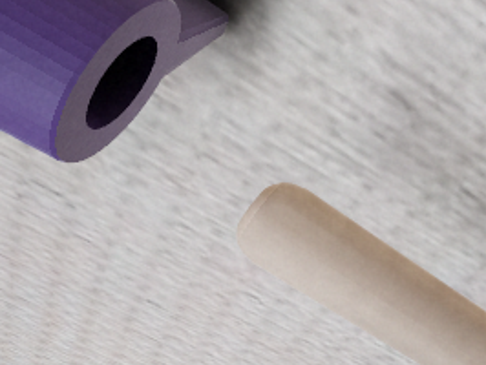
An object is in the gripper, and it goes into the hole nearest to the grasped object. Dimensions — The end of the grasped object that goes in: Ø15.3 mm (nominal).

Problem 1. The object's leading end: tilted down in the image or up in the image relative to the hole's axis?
up
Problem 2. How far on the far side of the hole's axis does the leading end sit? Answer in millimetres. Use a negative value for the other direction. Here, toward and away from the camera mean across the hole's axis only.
0
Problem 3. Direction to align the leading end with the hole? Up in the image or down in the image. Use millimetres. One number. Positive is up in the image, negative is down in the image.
7
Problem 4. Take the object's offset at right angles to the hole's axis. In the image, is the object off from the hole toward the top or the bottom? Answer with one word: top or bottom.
bottom
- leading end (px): x=252, y=207
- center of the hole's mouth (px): x=123, y=83
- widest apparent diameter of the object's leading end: 78 px
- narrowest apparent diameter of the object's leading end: 9 px
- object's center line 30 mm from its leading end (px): x=409, y=305
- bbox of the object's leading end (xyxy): [228, 176, 275, 238]
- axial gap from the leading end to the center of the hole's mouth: 24 mm
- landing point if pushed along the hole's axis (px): x=97, y=120
